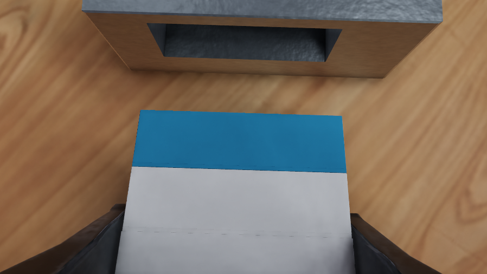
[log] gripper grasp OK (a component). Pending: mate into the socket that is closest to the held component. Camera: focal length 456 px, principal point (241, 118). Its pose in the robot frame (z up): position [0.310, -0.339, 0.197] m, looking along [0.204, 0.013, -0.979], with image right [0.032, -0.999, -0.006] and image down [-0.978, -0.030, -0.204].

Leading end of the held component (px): (240, 134)
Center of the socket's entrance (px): (244, 44)
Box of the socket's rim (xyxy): [146, 22, 342, 62]
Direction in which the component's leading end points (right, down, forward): [0.03, -0.89, 0.46]
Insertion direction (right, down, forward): [0.04, -0.98, 0.20]
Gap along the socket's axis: 34.6 mm
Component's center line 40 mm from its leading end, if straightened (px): (236, 254)

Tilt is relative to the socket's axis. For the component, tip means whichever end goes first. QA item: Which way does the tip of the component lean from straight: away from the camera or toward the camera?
The tip leans 16° away from the camera.

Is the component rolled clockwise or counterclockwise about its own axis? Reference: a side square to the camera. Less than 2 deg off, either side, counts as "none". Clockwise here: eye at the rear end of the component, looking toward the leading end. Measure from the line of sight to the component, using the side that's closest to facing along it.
none

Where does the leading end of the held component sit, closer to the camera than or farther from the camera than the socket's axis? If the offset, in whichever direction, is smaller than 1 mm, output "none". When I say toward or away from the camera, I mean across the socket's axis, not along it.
Closer

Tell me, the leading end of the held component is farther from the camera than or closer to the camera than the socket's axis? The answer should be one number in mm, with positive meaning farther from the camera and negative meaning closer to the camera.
-4.2

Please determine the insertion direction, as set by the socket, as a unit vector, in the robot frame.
[1.00, -0.01, 0.00]

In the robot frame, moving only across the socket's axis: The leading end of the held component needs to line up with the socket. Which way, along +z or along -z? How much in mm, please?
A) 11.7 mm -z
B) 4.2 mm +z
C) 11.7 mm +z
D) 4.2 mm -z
D

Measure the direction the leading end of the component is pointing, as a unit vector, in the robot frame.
[0.96, 0.00, -0.27]

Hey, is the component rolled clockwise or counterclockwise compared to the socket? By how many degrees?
0 deg
